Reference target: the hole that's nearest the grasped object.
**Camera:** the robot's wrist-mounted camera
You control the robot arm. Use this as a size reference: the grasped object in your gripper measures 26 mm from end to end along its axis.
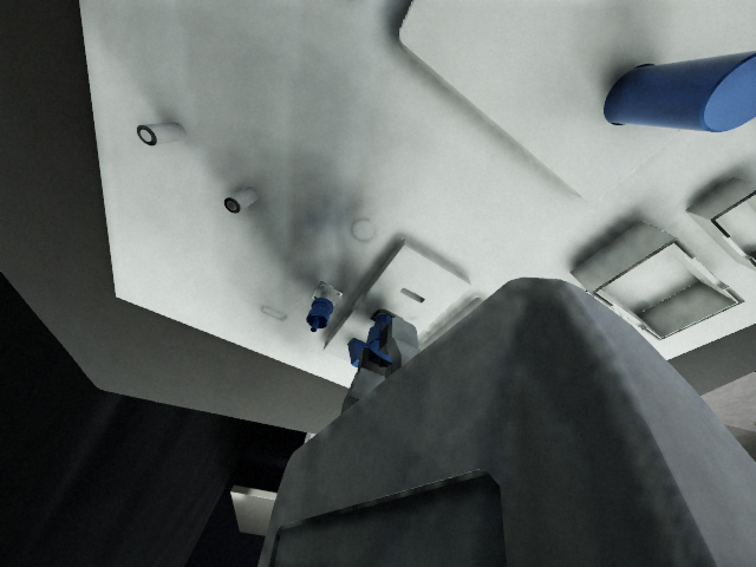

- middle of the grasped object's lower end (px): x=388, y=321

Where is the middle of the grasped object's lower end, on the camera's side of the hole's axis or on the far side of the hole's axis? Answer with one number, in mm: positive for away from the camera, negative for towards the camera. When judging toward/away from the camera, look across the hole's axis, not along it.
-0.1
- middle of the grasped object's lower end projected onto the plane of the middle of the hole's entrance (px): x=388, y=319
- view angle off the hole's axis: 45°
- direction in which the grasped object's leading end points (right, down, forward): [0.14, -0.58, 0.80]

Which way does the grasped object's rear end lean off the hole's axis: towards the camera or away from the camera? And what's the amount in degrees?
towards, 1°
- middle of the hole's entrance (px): x=388, y=319
